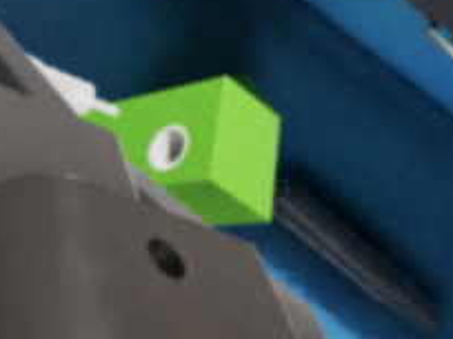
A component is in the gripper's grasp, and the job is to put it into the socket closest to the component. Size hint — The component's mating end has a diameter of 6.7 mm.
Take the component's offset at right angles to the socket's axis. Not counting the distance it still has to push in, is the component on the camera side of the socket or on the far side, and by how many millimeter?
On the camera side, 2.5 mm.
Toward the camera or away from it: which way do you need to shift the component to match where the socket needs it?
Away
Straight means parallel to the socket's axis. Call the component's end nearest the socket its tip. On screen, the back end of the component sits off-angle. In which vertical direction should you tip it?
Up
